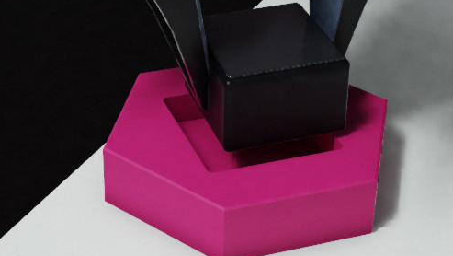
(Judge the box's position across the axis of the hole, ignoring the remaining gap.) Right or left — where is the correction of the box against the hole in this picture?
Left
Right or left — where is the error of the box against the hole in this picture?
Right
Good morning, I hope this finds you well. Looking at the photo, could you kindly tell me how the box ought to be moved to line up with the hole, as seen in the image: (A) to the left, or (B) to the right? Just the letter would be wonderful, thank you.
A
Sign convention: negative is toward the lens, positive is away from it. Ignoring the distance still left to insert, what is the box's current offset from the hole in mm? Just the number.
7.1
